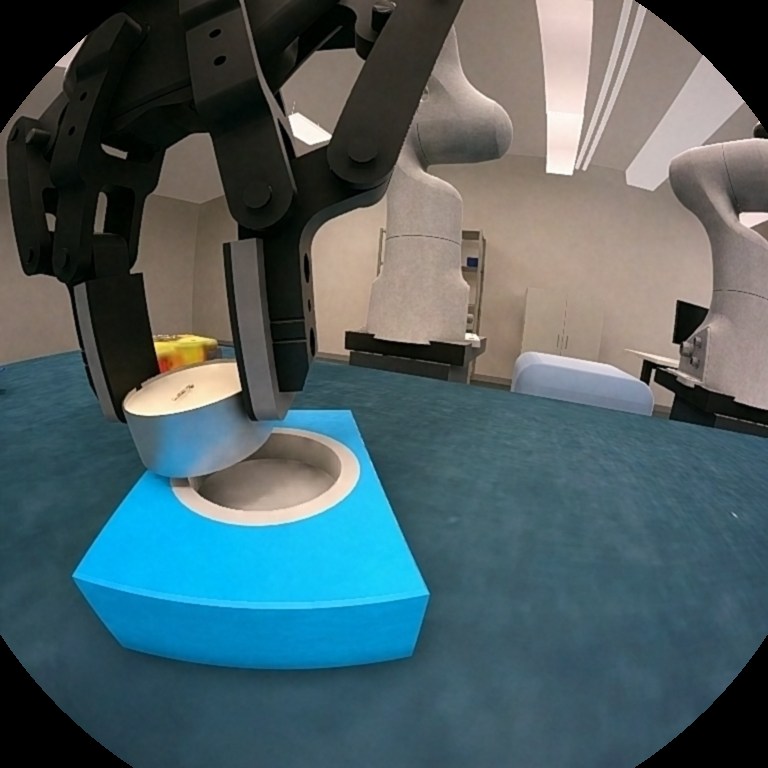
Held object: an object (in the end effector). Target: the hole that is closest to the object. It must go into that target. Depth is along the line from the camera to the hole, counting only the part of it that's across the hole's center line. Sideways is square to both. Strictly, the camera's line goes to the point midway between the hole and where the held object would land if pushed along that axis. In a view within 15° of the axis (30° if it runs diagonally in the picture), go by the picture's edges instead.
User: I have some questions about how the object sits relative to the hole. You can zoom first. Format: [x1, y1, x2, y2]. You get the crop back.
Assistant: [20, 300, 420, 700]
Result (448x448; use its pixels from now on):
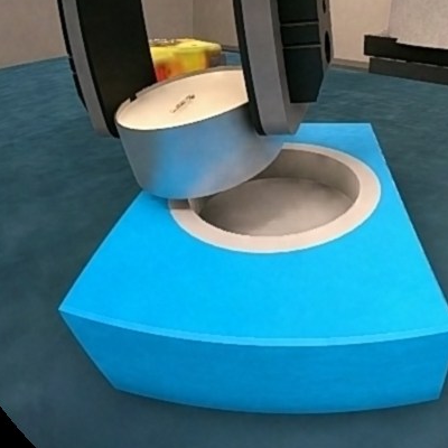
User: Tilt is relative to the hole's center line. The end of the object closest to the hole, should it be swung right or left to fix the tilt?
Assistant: It should be swung left.
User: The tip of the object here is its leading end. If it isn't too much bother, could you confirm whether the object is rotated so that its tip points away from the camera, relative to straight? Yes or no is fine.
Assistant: Yes
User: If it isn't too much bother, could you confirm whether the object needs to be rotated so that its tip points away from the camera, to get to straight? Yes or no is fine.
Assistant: No
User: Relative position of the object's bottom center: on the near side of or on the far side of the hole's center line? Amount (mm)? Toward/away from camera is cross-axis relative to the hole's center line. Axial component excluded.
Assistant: 9 mm to the far side
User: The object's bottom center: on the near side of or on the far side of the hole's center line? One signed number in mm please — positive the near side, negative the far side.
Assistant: -9
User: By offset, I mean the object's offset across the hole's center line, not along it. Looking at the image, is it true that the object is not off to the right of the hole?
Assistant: Yes
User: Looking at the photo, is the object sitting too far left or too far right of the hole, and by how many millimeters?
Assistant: Too far left, 14 mm
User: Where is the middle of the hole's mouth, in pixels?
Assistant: (273, 183)
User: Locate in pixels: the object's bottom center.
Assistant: (208, 151)
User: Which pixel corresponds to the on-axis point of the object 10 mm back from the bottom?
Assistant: (197, 112)
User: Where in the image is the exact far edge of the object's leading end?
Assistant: (209, 120)
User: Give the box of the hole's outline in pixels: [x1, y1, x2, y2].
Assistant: [188, 149, 360, 236]
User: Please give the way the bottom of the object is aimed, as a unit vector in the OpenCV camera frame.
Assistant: [0.03, 0.93, 0.37]
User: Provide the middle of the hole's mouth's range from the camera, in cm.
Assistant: 8.2 cm
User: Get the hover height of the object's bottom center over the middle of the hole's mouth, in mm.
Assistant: 6
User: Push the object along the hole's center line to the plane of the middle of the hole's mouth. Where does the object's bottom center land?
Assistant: (211, 172)
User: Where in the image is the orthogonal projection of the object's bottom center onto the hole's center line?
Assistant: (271, 161)
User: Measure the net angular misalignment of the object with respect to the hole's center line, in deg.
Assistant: 9.5
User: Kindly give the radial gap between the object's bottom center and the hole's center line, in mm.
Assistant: 17
